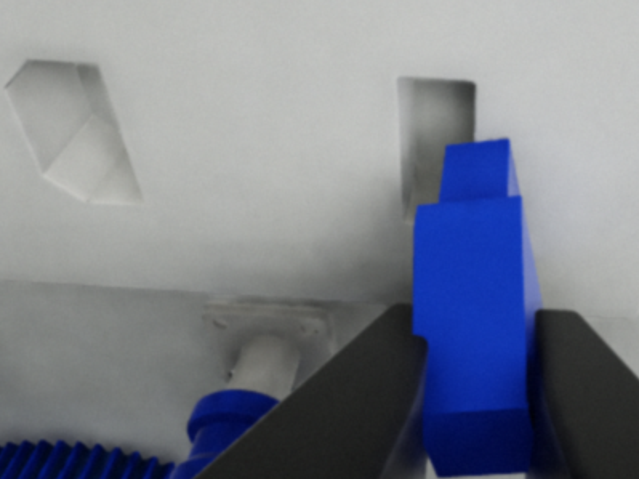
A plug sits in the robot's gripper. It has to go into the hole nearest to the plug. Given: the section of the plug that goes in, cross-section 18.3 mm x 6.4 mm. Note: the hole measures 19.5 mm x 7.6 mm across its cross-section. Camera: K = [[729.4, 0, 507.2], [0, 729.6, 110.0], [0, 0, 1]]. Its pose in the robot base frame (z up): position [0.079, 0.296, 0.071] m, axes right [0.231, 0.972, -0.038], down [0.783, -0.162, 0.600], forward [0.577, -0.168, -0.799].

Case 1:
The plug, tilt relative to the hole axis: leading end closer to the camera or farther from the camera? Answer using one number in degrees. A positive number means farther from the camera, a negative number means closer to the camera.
-0.2
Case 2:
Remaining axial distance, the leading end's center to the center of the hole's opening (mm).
0.5 mm
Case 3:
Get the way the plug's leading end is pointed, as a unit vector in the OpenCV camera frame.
[0.02, -0.61, 0.80]
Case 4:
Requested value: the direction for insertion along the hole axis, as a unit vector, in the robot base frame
[0.00, 0.00, -1.00]
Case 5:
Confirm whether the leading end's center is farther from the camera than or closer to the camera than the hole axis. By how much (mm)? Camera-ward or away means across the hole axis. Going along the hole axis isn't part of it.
Farther, 5.5 mm
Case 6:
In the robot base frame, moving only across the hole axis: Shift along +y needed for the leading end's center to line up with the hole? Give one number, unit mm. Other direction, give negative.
-4.1
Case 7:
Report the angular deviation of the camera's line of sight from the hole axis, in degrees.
41.3 deg
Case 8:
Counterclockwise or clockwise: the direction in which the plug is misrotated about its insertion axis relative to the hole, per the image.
counterclockwise
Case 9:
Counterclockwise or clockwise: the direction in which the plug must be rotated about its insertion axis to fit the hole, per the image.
clockwise
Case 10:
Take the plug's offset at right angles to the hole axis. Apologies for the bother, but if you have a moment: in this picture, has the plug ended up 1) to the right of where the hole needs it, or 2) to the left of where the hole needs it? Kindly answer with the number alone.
1
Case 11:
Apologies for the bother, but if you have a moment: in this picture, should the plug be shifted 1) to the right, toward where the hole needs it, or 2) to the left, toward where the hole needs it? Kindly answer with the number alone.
2
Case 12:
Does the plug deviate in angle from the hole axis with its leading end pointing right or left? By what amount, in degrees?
Left, 1.0 deg
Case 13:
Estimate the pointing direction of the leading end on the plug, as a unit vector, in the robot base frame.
[-0.01, -0.01, -1.00]
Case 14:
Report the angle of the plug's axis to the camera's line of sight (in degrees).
44.9 deg
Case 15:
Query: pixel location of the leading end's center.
(492, 207)
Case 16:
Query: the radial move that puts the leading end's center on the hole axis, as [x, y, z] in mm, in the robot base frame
[-7.4, -4.1, 0.0]
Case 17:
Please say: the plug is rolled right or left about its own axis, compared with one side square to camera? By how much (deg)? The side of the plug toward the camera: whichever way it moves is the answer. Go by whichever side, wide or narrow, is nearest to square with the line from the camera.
Left, 11.6 deg
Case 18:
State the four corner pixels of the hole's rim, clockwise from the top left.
(395, 77), (476, 82), (471, 227), (402, 223)
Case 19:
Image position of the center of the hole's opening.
(436, 158)
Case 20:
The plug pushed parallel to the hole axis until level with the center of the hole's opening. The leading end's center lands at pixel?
(492, 204)
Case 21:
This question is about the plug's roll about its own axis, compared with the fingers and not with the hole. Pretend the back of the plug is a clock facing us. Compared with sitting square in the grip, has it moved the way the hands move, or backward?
It has moved backward, 12.1°.
